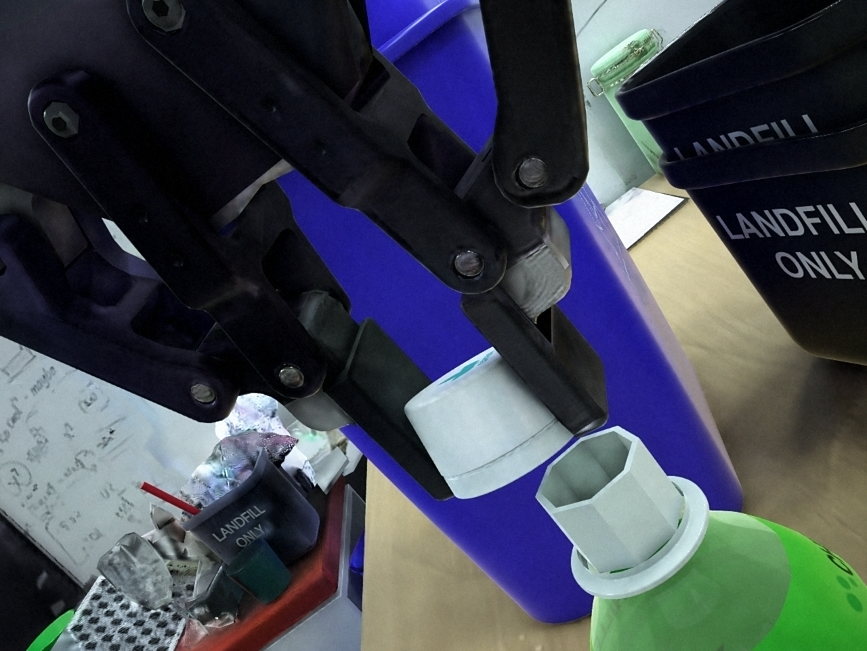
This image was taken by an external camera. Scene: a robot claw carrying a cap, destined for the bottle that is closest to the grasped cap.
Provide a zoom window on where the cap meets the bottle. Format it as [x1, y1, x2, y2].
[330, 311, 670, 651]
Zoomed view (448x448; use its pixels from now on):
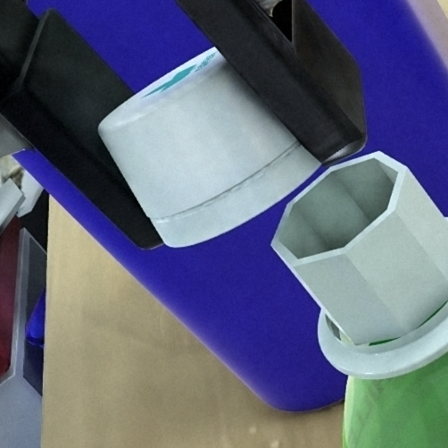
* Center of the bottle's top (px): (337, 206)
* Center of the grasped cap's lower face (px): (247, 192)
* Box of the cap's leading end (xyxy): [165, 141, 332, 248]
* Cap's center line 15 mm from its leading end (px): (197, 109)
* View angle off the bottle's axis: 61 degrees
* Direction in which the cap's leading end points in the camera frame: [0.52, 0.85, 0.03]
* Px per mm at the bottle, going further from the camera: 3.2
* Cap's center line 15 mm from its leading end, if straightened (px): (190, 120)
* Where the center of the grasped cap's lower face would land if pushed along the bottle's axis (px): (286, 241)

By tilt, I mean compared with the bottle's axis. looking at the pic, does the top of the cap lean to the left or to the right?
right

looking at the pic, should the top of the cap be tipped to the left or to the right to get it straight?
left

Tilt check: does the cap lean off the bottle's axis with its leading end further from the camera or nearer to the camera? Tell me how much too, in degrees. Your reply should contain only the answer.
12 degrees nearer

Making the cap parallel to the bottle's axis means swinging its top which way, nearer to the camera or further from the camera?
Nearer

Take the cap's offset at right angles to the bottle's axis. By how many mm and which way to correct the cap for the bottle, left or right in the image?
9.6 mm right
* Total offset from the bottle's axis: 9.6 mm
